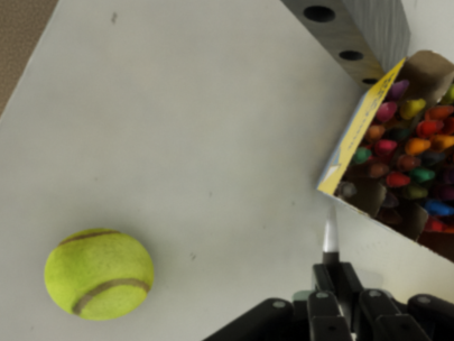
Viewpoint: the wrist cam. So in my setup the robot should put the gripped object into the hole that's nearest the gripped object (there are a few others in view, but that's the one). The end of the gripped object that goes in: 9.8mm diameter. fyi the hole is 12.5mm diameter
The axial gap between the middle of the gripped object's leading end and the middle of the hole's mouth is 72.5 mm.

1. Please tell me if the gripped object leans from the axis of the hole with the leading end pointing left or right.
Left
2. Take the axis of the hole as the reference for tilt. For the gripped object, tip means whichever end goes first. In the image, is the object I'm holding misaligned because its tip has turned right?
No
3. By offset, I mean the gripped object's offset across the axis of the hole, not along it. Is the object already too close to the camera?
Yes
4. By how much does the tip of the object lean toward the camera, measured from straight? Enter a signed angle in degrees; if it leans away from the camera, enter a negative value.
-7°
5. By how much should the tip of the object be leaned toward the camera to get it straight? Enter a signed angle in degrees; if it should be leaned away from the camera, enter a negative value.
7°
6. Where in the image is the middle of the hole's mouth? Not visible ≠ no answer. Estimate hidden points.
[351, 55]
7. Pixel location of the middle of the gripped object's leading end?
[332, 205]
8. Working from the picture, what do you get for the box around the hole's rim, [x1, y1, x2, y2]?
[338, 50, 364, 60]
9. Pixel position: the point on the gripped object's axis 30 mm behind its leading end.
[331, 260]
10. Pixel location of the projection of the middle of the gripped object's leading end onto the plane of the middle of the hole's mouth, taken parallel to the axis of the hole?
[351, 51]
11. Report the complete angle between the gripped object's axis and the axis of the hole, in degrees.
9°
